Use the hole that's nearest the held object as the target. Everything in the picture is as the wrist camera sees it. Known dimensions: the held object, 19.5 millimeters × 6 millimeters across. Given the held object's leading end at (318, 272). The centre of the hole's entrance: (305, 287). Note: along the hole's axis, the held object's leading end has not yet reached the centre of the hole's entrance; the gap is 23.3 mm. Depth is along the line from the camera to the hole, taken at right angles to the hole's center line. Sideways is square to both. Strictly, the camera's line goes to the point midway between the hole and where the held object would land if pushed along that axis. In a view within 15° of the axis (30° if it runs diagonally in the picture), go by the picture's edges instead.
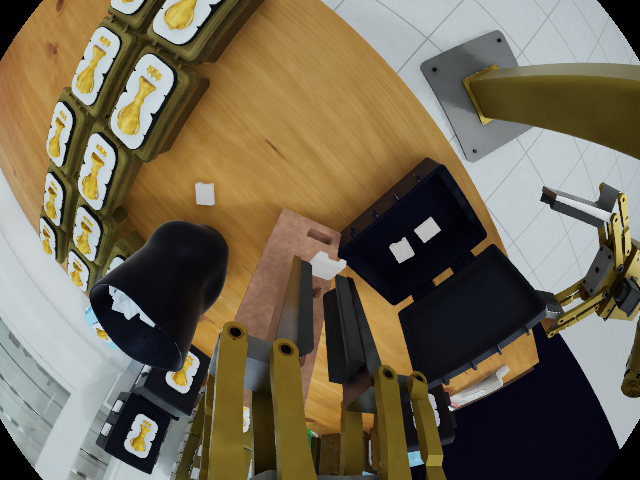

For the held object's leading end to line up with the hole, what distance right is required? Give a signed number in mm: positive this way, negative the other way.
-0.1
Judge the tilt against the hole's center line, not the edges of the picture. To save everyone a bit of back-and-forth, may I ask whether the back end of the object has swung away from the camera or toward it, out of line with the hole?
Toward
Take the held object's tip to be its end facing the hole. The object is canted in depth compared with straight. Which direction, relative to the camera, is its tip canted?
Away from the camera
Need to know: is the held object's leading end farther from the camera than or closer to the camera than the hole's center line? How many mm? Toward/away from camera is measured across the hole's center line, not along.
Farther, 0.2 mm
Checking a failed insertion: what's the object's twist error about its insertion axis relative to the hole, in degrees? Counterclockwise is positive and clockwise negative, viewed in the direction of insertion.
4.1°
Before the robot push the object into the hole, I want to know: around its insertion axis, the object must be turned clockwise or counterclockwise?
Clockwise
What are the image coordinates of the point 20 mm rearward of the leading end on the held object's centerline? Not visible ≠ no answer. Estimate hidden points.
(330, 260)
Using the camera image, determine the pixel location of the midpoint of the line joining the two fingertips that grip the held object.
(317, 282)
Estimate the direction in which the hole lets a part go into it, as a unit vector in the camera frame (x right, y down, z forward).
[-0.38, 0.58, 0.72]
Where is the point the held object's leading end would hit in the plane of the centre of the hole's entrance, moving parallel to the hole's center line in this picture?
(306, 287)
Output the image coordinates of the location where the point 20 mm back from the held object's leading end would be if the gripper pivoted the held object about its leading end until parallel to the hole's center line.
(330, 256)
